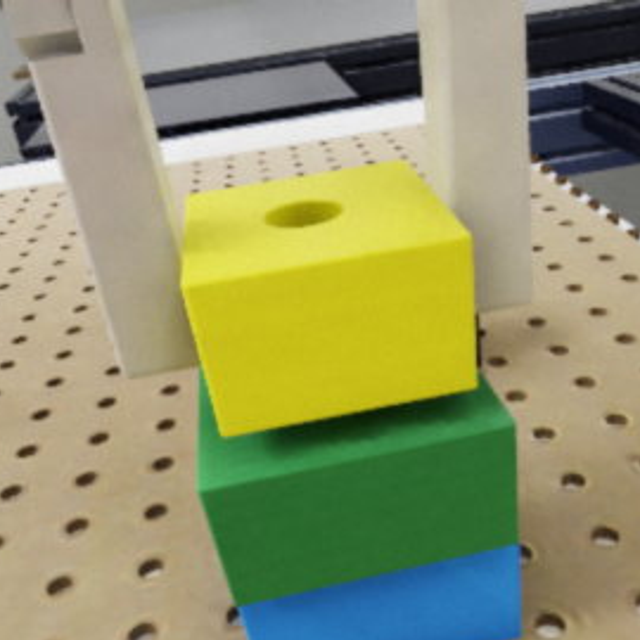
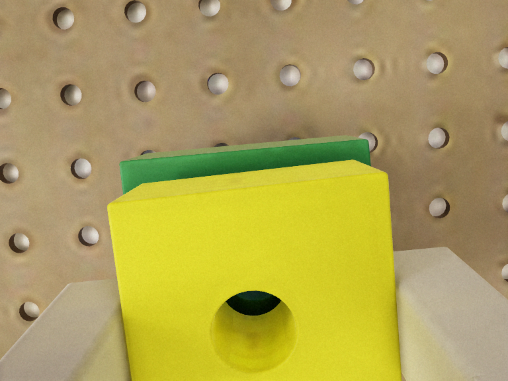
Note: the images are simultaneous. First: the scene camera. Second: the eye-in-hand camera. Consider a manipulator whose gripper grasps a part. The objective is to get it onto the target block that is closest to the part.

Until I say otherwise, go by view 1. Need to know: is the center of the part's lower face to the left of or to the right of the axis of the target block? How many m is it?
0.000 m

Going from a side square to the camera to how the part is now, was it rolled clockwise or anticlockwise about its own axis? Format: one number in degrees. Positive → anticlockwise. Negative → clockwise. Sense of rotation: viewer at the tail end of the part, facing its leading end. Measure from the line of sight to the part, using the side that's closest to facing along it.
4.2

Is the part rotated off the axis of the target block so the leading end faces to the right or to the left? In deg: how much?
0.6 degrees left

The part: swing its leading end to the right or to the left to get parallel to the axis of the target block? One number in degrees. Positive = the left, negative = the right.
-0.6

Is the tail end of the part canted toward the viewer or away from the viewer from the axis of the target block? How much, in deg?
0.0 degrees
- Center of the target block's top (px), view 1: (336, 376)
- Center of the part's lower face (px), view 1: (333, 350)
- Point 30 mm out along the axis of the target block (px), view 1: (313, 245)
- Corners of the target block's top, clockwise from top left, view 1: (197, 340), (436, 295), (517, 424), (193, 491)
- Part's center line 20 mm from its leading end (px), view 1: (319, 261)
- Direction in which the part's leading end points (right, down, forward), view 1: [0.10, 0.82, 0.56]
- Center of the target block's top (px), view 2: (258, 275)
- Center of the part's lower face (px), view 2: (259, 283)
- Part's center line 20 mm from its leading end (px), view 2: (261, 312)
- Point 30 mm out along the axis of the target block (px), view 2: (258, 319)
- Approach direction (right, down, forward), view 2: [0.00, -0.13, 0.99]
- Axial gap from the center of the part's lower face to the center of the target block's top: 0.007 m
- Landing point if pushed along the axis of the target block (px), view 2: (259, 275)
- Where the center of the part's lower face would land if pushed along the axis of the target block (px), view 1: (337, 376)
